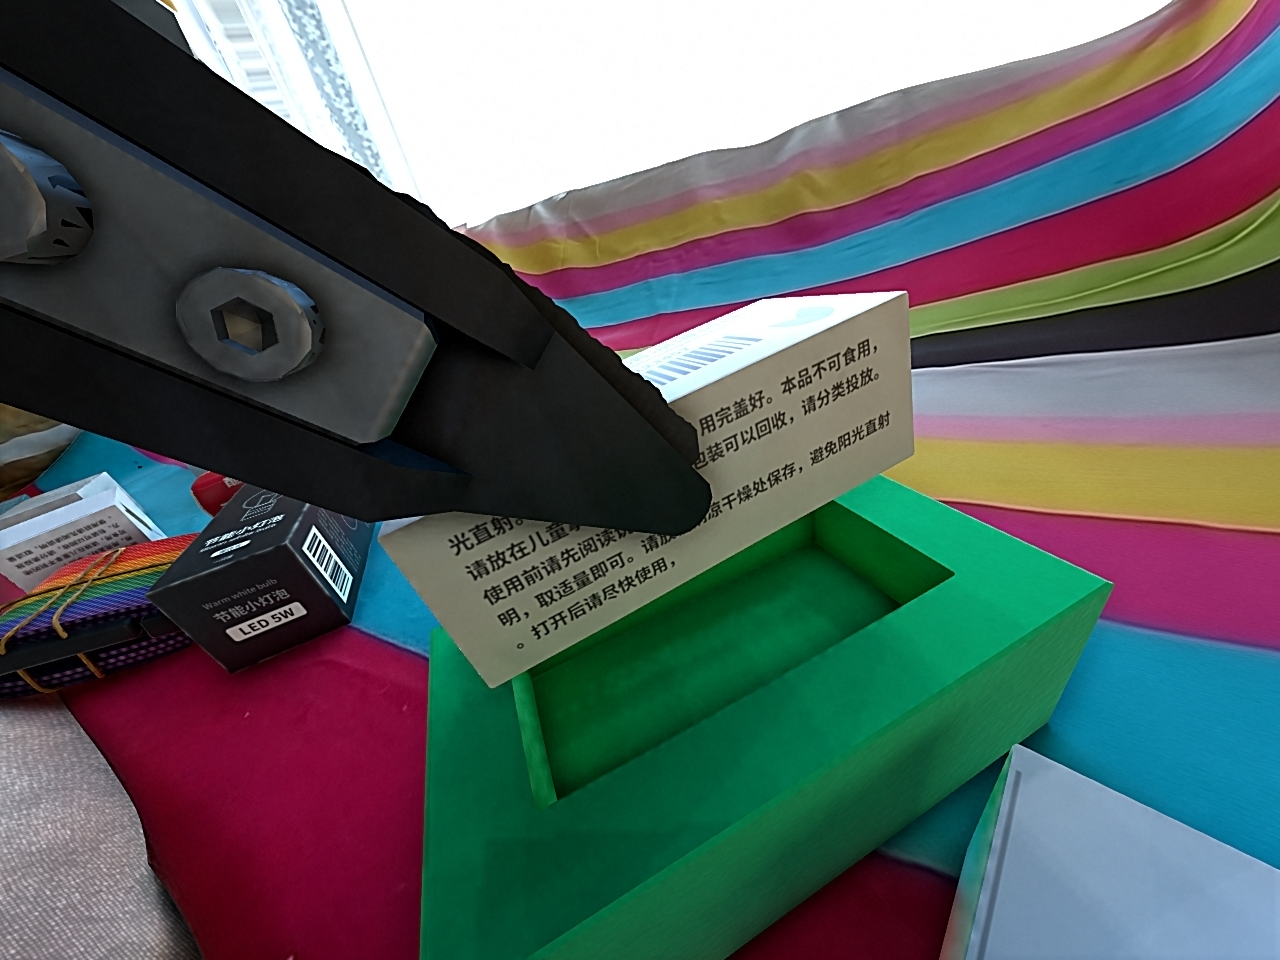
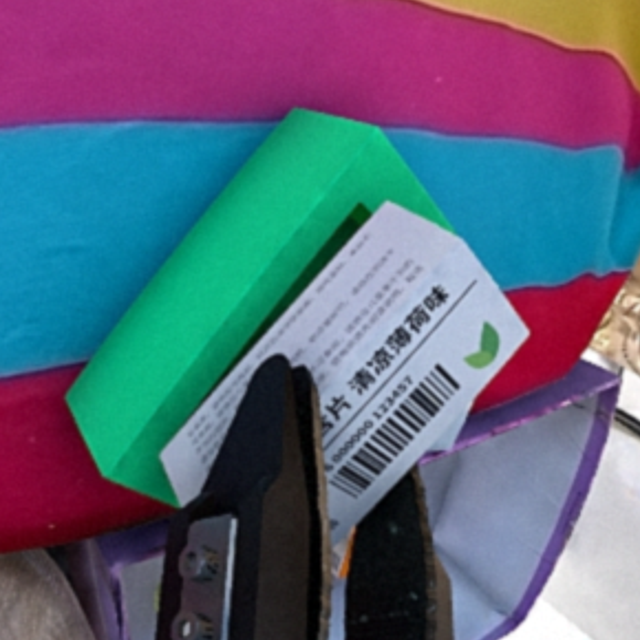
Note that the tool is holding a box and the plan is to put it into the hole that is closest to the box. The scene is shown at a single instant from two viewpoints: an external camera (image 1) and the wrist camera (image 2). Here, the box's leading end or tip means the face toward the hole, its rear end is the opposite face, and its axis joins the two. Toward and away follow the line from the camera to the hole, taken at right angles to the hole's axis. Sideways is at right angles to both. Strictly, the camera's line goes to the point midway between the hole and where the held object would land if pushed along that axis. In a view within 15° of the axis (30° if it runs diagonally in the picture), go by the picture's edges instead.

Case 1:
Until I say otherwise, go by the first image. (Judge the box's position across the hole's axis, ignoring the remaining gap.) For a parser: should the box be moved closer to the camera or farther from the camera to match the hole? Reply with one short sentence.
It should be moved closer to the camera.

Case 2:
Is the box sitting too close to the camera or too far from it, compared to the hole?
Too far

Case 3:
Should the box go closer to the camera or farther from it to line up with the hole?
Closer

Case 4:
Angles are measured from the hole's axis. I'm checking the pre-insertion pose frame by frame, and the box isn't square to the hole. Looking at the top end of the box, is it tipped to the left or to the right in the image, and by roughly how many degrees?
To the left, about 7°

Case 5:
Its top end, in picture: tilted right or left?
left

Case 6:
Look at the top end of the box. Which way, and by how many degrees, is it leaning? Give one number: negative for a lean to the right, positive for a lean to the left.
+7°

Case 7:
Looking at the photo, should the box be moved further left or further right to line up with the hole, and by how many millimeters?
Further right, 3.6 mm

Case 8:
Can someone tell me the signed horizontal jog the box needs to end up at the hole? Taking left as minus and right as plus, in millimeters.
+3.6 mm

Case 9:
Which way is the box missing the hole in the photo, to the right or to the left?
It's missing it to the left.

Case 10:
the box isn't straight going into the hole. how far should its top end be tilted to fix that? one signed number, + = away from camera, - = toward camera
-3°

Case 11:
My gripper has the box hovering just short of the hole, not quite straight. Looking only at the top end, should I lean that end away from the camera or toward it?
Toward the camera.
